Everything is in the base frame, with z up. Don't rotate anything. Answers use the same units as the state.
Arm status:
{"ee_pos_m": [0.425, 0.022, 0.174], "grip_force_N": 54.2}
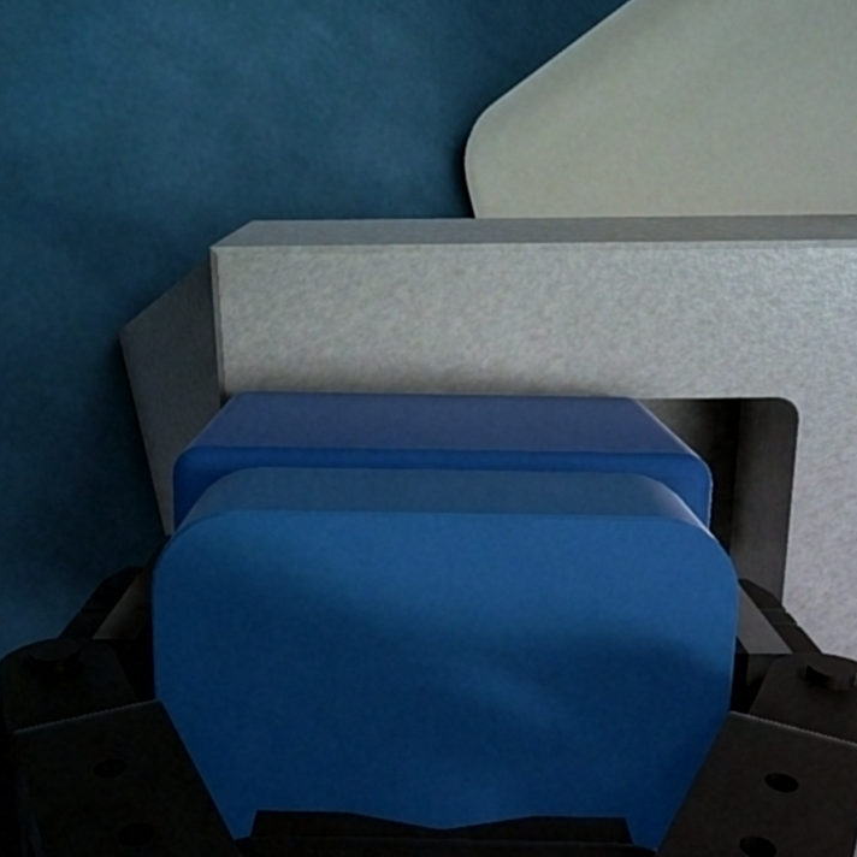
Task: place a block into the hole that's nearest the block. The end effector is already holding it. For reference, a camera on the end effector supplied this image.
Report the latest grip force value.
54.2 N
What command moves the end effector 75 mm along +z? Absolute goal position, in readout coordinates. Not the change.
[0.425, 0.022, 0.249]
